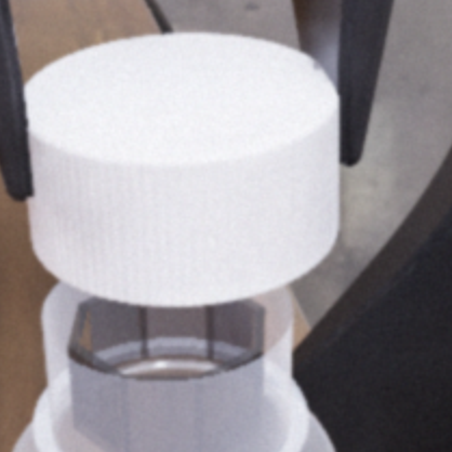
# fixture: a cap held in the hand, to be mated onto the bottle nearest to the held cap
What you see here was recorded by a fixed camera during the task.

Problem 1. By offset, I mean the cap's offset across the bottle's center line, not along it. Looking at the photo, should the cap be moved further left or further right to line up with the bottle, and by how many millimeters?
Further left, 3 mm

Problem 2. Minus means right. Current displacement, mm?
-3 mm

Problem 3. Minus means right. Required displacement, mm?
3 mm

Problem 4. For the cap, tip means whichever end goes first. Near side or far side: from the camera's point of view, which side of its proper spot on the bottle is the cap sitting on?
Near side

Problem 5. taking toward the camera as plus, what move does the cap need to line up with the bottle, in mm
-2 mm

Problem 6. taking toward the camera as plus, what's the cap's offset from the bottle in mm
+2 mm
